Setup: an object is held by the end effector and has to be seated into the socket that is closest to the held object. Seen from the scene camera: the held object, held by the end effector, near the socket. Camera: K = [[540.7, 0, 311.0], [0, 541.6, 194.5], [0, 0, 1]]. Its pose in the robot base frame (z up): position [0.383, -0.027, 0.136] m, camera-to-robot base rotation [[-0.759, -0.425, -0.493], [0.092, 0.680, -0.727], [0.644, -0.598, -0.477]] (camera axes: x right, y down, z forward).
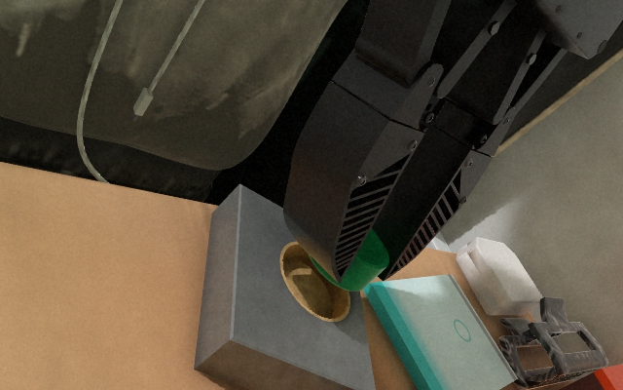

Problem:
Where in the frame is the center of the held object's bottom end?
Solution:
(334, 262)
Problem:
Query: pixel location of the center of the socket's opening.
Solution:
(316, 280)
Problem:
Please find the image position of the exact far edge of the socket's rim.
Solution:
(333, 265)
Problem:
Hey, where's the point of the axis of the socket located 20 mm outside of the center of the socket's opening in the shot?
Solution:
(352, 251)
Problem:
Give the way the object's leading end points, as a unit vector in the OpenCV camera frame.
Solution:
[-0.60, 0.68, 0.42]
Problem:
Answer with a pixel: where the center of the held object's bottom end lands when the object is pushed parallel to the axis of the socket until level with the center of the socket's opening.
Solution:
(326, 268)
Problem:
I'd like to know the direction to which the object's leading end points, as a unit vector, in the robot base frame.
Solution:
[-0.04, 0.11, -0.99]
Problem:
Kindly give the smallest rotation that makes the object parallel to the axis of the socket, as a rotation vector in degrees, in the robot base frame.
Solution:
[-6, -2, 0]
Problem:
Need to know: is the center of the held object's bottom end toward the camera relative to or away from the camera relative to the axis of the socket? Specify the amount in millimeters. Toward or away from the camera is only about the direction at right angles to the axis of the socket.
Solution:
10.8 mm away
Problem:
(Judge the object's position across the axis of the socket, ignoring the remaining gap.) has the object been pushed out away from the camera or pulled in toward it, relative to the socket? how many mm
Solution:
pushed out away from the camera, 10.8 mm
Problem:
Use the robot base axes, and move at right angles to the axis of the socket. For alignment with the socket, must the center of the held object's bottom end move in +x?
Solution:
yes
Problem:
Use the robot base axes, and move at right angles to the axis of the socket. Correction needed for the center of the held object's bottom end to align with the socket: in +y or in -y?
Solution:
+y
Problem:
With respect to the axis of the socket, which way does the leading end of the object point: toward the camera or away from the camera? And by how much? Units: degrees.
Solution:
3 degrees toward
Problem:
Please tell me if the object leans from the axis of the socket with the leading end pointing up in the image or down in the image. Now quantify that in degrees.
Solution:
6 degrees down
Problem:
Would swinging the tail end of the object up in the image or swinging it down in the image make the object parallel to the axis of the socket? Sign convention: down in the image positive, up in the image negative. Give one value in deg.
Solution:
6
